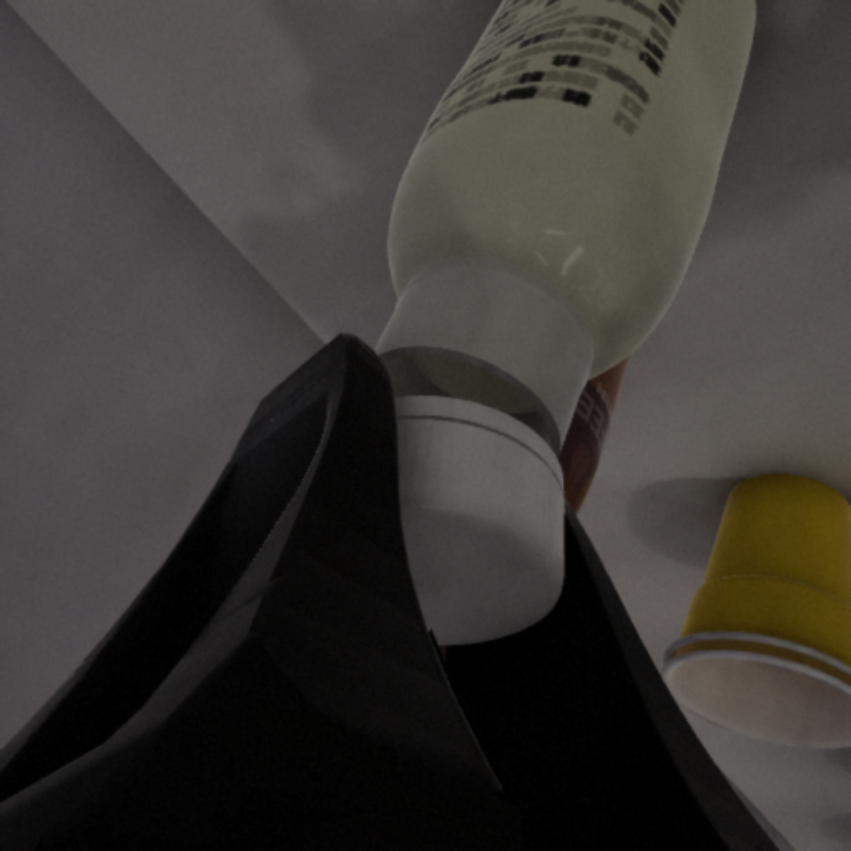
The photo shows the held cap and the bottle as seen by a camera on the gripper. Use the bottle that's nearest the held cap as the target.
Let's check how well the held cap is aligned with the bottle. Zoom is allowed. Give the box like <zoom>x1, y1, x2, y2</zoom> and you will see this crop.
<zoom>220, 240, 680, 700</zoom>
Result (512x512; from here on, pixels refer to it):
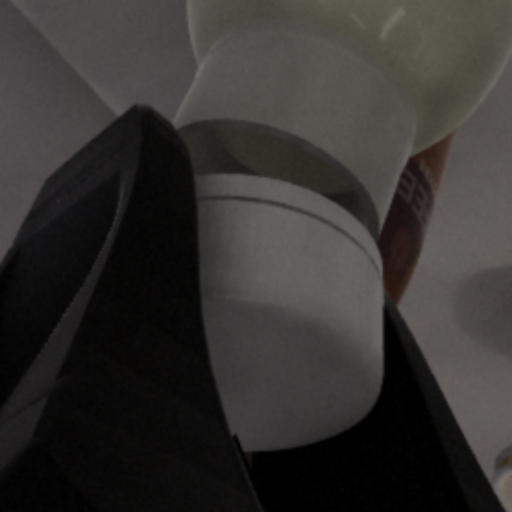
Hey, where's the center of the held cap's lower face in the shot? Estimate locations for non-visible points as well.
[238, 272]
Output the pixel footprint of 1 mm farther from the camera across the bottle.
4.0
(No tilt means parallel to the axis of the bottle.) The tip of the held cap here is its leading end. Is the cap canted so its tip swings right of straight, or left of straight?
Left
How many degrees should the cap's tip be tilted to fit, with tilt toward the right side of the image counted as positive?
14°
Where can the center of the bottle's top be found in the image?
[264, 203]
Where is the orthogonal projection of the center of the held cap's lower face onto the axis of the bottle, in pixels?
[238, 262]
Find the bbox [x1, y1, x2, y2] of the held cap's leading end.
[97, 174, 382, 349]
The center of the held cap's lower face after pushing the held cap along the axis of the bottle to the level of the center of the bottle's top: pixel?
[263, 213]
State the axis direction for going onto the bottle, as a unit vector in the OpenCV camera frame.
[0.35, -0.76, 0.55]
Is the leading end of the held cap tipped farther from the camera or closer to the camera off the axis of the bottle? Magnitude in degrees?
9° farther
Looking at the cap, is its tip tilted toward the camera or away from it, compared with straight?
away
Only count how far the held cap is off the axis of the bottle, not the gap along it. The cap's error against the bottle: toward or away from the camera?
Away
